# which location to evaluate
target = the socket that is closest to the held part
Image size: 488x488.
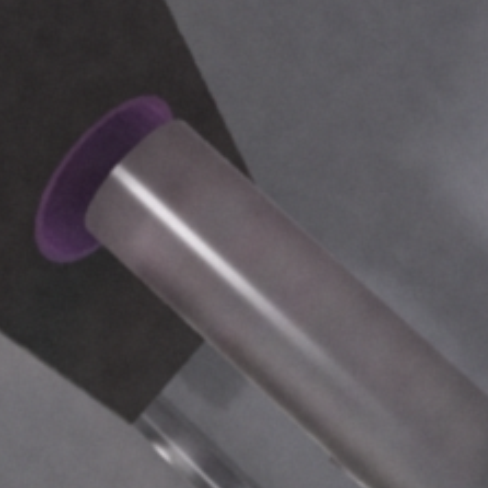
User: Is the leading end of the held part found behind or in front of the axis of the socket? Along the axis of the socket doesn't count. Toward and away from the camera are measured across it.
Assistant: in front
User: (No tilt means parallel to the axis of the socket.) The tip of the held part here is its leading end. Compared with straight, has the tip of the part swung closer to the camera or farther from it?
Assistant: closer
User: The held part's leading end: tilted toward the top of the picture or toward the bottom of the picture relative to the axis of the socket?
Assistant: up
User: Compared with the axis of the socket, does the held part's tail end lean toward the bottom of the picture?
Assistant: yes
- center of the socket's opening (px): (107,181)
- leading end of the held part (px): (128,169)
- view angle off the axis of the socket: 62°
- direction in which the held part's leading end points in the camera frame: [-0.74, -0.65, 0.16]
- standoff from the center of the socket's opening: 3 mm
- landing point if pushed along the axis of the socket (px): (114,158)
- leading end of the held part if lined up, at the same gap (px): (121,191)
